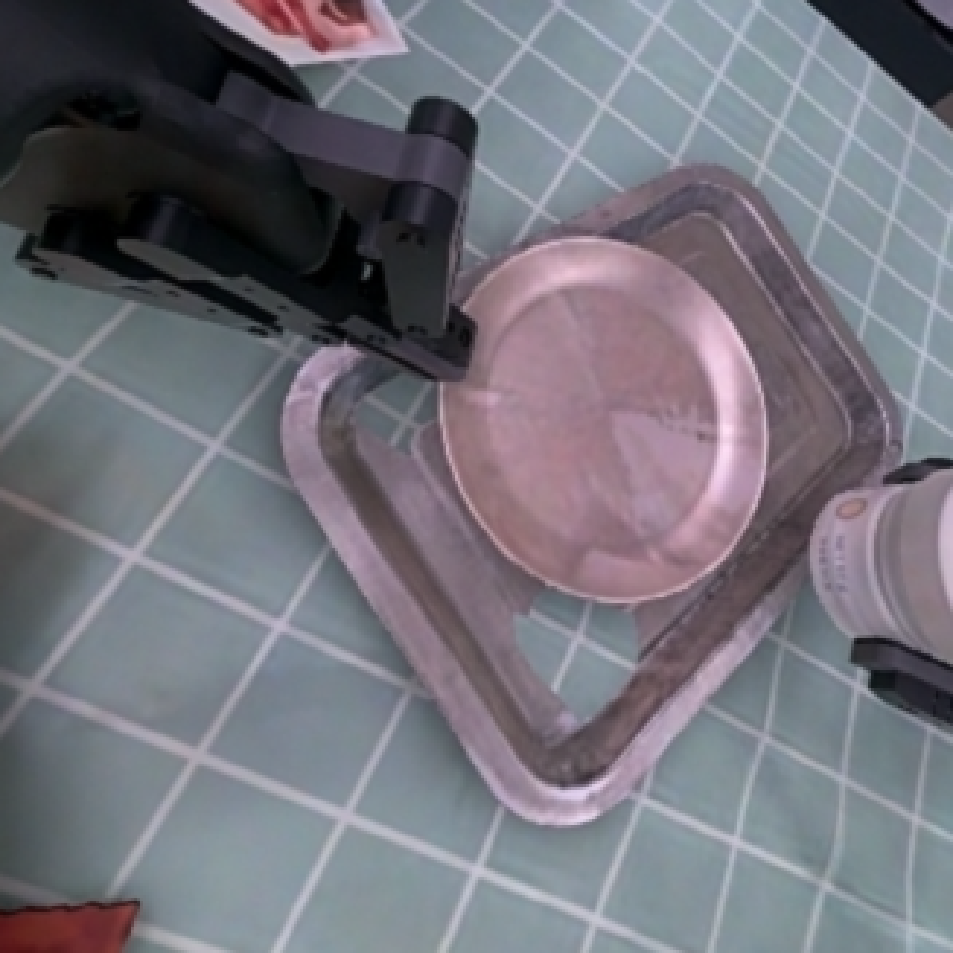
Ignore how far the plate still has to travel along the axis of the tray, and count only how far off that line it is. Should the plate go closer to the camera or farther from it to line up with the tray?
Farther

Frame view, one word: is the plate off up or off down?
up

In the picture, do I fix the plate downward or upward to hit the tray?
Fix it downward in the picture.
